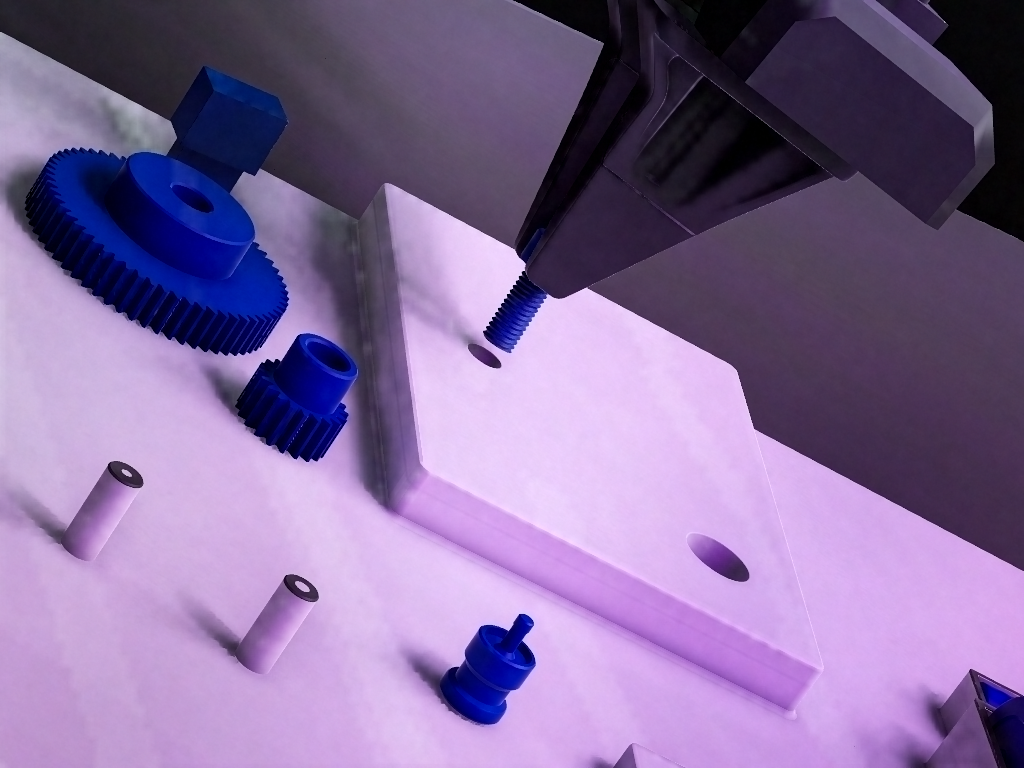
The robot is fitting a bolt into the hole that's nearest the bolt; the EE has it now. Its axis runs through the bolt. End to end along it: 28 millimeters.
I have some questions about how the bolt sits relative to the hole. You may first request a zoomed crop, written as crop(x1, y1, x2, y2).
crop(410, 290, 540, 420)
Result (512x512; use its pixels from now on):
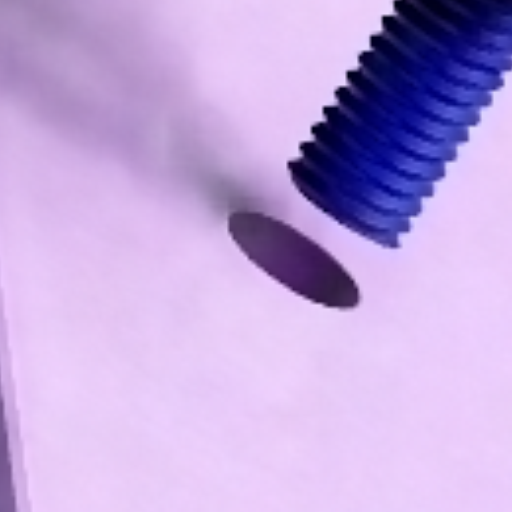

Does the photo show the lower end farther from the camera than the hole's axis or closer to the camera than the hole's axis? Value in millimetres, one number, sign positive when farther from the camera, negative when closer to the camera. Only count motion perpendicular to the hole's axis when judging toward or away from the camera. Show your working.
Lower end at (340, 209), hole at (294, 258)
Gap along the axis ≈ 4.0 mm
Pushed straight in, it lands at (304, 262)
Its miss has a component of 2.6 px farther from the camera
Scale that way ≈ 5.9 px/mm
Offset = 2.6 / 5.9 = 0.4 mm
Answer: 0.4

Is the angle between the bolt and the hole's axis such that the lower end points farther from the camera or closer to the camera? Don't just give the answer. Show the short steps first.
If it were straight, the bolt would be seen about 70° from end-on
It's seen about 77° from end-on
Its rear end leans 77 - 70 = 7° farther from the camera, so its lower end points closer to the camera
Answer: Closer

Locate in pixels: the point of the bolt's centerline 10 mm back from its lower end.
(433, 70)

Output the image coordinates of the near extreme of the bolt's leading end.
(332, 222)

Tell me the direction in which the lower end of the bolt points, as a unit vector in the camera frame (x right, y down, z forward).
[-0.54, 0.81, 0.22]

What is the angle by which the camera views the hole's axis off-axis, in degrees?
70°

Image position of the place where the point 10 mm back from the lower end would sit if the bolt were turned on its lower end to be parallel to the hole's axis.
(430, 76)
